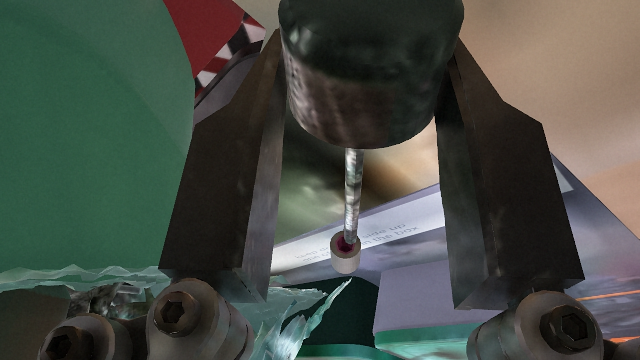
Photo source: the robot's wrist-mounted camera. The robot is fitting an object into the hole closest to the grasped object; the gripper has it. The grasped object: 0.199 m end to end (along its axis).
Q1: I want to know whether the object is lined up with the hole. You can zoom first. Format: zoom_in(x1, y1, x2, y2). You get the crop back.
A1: zoom_in(300, 190, 400, 290)
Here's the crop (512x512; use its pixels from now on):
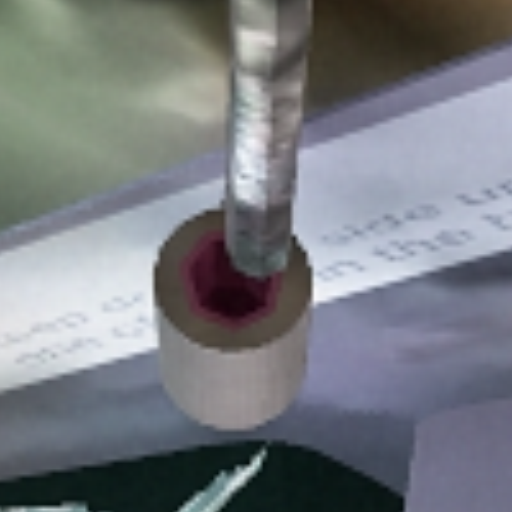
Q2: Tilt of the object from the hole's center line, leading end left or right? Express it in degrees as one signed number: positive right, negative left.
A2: -0.7
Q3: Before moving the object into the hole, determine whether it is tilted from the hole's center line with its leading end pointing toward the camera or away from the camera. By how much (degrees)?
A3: 0.7° toward
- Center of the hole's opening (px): x=232, y=277
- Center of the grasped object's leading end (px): x=258, y=249
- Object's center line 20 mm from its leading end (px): x=263, y=151
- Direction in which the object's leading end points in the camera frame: [0.04, 0.56, 0.83]
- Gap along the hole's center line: 11 mm
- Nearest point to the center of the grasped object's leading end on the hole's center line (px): x=232, y=231
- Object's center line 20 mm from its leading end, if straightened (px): x=261, y=153
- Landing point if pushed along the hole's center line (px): x=257, y=295
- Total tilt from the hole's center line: 1.0°
